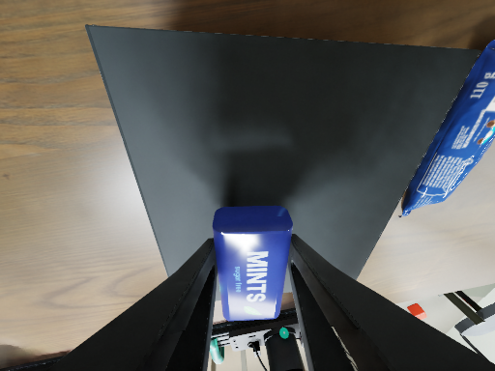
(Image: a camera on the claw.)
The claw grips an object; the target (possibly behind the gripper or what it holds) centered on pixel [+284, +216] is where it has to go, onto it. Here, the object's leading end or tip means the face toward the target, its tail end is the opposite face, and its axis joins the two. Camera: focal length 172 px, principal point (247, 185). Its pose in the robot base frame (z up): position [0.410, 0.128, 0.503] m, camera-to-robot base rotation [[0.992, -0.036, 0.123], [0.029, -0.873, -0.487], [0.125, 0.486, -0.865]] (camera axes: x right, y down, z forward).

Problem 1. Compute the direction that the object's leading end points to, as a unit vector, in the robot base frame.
[0.09, -0.04, -1.00]

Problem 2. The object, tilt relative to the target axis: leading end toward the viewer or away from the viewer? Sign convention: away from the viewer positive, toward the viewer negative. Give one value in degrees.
4

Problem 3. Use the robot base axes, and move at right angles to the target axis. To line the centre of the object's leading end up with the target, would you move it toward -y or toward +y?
+y

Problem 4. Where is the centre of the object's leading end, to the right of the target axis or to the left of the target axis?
left

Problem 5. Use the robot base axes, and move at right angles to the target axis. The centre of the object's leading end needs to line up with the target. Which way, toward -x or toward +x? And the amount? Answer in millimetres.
+x, 26.4 mm

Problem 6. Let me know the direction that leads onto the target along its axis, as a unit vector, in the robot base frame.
[0.00, 0.00, -1.00]

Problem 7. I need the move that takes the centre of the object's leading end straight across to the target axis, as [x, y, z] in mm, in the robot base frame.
[26.4, 16.0, 0.0]

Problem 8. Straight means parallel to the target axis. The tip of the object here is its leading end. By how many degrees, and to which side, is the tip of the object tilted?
4° to the right

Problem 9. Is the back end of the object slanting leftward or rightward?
It slants leftward.

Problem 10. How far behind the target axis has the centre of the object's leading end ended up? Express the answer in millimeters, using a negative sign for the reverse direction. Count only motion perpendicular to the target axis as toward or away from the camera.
7.3

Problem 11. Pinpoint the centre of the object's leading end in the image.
(250, 253)

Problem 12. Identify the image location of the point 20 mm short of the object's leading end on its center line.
(252, 281)

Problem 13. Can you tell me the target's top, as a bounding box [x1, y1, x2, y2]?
[80, 21, 485, 306]

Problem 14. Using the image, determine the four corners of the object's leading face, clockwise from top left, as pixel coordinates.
(219, 206), (281, 204), (273, 287), (227, 289)

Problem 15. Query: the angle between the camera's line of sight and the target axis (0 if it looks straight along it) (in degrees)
44°

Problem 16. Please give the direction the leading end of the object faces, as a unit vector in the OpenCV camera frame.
[-0.04, -0.45, 0.89]

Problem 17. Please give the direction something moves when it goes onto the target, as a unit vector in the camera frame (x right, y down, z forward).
[-0.13, -0.49, 0.86]

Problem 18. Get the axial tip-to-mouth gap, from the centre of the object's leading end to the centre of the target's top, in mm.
16.4 mm

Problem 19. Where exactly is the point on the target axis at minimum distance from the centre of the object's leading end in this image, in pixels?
(291, 233)

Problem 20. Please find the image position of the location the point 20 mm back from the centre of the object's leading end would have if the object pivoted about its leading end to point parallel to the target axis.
(255, 282)

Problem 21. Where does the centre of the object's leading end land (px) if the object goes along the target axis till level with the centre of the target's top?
(247, 235)
